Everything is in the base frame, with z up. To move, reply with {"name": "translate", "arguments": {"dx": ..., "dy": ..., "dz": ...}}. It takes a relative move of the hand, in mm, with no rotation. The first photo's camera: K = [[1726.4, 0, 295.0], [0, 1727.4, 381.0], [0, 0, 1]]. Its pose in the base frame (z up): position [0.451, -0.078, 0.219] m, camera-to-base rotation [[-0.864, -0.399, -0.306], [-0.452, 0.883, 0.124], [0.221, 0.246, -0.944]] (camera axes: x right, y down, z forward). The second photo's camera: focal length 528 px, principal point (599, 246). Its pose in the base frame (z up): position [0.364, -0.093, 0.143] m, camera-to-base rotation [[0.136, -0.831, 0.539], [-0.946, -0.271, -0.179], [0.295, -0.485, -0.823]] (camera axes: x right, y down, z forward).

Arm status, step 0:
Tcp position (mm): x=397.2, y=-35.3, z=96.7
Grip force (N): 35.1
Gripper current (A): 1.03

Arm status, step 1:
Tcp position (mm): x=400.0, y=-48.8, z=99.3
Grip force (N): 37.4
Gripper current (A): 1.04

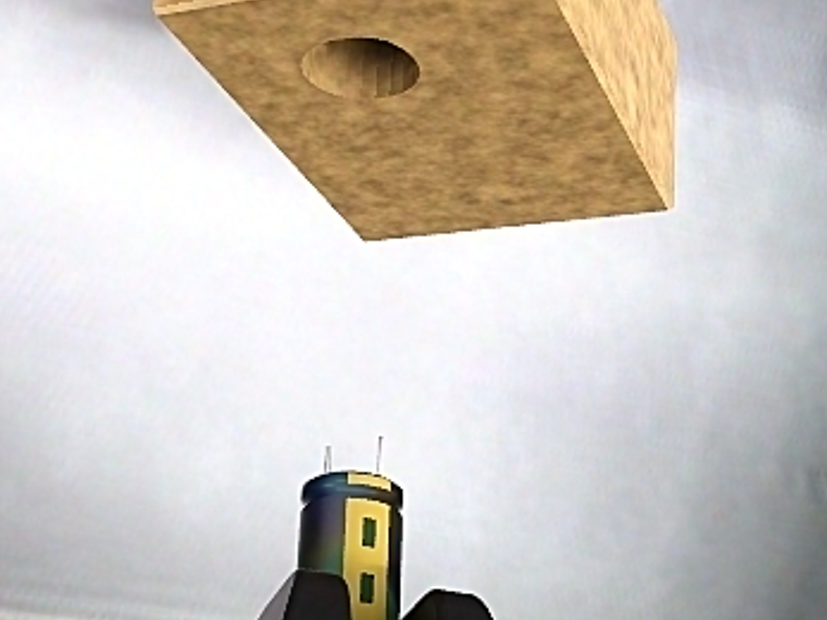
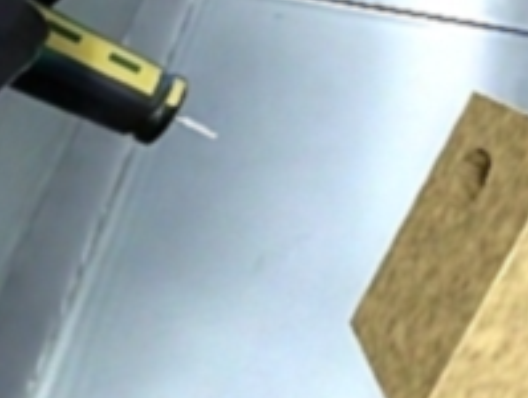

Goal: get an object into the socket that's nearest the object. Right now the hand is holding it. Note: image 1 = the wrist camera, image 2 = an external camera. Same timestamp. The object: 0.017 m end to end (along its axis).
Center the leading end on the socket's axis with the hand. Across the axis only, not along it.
{"name": "translate", "arguments": {"dx": 5.4, "dy": -2.7, "dz": 6.2}}
